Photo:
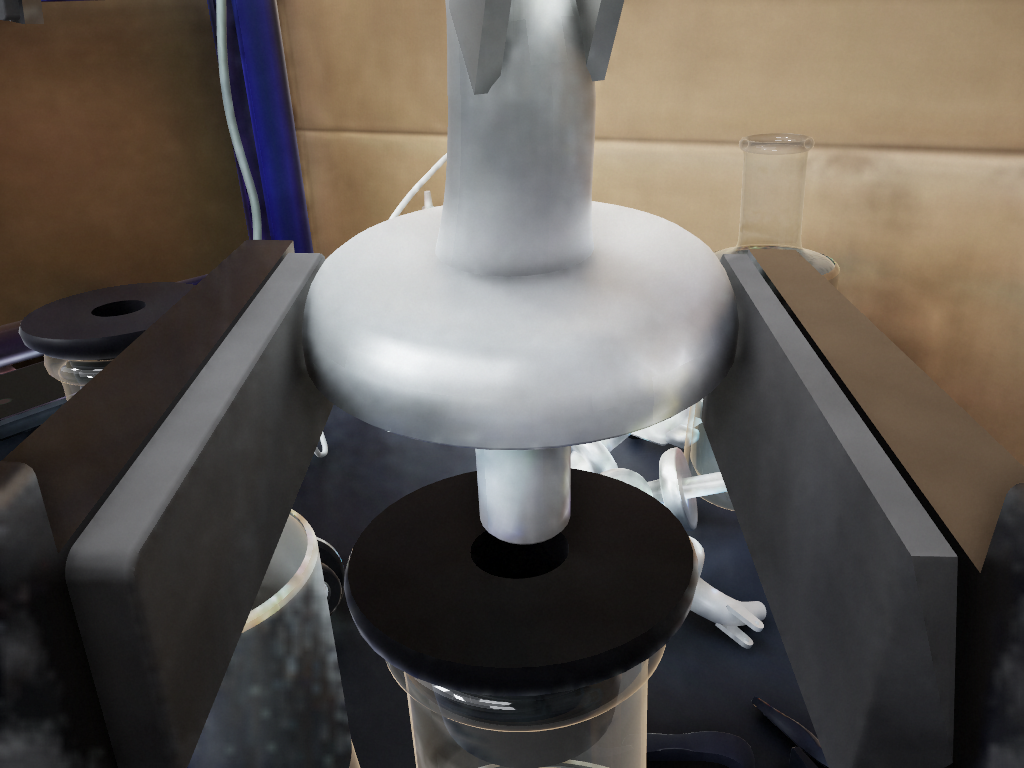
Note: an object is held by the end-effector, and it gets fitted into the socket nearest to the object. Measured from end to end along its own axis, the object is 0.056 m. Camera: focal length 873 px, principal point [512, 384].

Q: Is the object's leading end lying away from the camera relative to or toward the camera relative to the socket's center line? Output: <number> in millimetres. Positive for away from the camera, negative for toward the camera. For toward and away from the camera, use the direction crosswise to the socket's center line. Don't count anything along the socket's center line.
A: 0.1

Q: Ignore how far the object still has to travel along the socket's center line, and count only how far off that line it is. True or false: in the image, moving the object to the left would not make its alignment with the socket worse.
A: True

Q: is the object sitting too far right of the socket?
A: yes

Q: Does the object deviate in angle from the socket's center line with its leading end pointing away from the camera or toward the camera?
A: away

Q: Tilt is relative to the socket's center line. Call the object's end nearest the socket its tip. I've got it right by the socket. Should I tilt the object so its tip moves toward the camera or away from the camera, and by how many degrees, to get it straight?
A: Tip toward the camera, 5°

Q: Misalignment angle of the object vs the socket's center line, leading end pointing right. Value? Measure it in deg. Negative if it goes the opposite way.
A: -1

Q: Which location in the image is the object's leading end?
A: [525, 518]

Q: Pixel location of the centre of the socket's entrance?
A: [519, 549]

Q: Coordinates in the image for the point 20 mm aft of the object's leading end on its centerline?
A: [519, 324]

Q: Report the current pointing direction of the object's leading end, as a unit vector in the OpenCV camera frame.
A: [0.03, 0.87, 0.48]

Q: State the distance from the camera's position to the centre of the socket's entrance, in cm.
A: 8.4 cm

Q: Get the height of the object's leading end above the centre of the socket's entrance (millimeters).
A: 3.3

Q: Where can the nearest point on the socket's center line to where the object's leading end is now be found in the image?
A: [518, 519]

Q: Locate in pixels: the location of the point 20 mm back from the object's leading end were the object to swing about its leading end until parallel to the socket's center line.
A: [515, 316]

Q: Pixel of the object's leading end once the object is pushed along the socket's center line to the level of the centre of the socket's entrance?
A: [526, 547]
